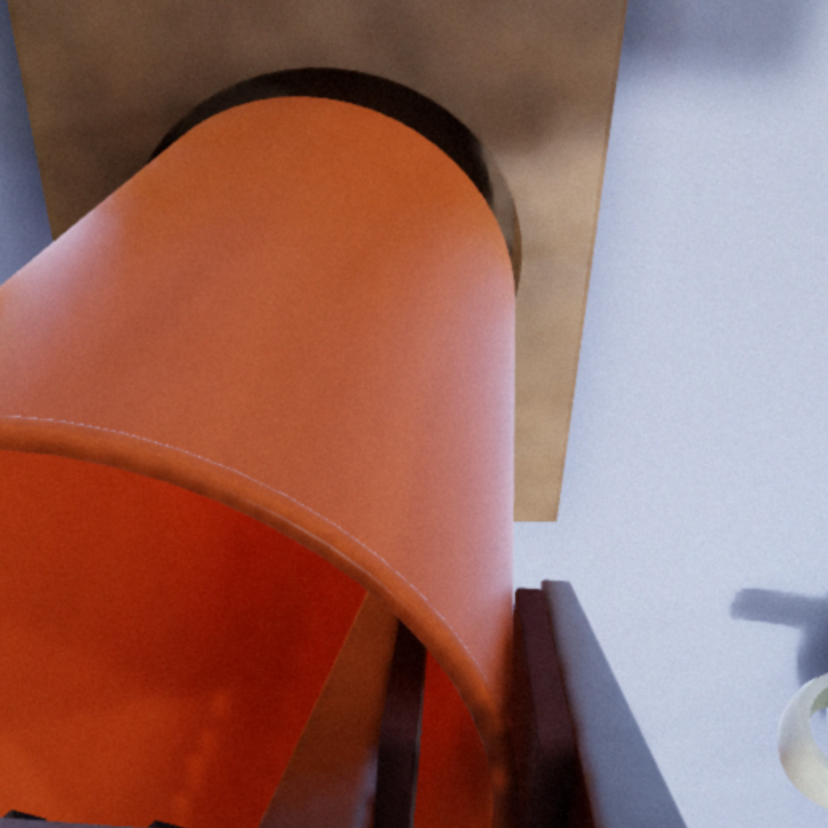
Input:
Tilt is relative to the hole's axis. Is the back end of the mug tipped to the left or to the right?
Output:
left
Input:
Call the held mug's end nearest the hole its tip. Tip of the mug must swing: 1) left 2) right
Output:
1
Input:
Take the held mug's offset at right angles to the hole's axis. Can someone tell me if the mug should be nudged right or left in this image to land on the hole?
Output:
It should be nudged right.
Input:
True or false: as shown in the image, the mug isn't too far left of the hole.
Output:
False
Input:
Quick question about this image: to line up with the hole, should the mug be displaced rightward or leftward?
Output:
It should be displaced rightward.
